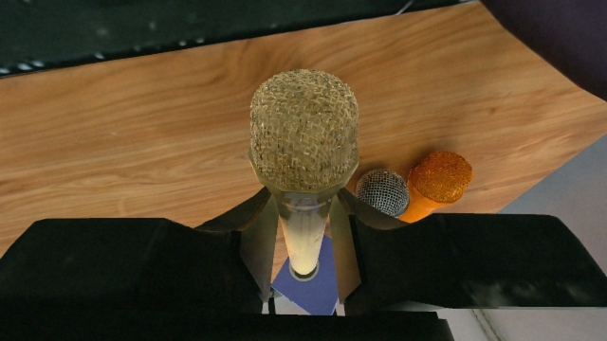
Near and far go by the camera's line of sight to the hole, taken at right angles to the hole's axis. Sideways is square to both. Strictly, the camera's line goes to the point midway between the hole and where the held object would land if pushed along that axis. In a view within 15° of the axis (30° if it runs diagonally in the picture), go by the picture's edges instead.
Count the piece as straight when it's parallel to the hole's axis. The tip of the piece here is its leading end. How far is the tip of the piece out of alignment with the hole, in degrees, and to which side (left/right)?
6 degrees, left

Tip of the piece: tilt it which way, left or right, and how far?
6° to the right

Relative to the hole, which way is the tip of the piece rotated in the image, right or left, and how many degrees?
Left, 6 degrees
